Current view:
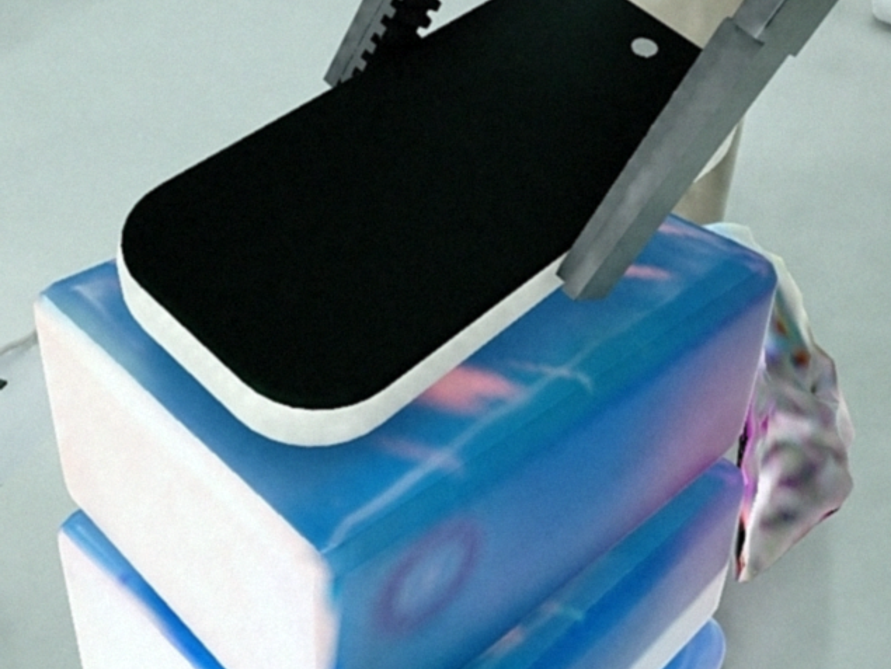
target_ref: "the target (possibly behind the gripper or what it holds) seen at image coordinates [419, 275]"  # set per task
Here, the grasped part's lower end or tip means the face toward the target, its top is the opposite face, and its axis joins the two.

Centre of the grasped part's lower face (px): (455, 201)
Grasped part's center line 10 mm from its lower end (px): (459, 165)
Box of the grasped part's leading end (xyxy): [87, 2, 756, 487]
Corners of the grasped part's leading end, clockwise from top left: (87, 279), (558, 2), (756, 137), (305, 487)
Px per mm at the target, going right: 4.8
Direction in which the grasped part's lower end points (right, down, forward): [-0.13, 0.60, 0.79]
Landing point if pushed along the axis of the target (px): (450, 287)
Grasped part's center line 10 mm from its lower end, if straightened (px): (457, 155)
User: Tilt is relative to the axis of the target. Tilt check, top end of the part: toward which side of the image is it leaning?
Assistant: Right
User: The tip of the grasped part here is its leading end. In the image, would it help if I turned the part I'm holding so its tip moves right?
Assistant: Yes
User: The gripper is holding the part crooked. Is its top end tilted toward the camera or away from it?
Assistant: toward
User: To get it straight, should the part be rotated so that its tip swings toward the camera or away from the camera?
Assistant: Toward the camera
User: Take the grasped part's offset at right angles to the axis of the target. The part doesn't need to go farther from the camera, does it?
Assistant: Yes, it does.
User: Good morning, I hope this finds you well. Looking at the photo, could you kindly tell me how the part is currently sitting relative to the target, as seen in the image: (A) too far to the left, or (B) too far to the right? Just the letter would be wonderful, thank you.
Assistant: B
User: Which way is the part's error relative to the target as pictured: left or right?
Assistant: Right
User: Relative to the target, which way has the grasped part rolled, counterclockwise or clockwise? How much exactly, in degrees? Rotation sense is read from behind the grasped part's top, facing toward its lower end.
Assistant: Counterclockwise, 0.3°
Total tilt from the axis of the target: 17.9°
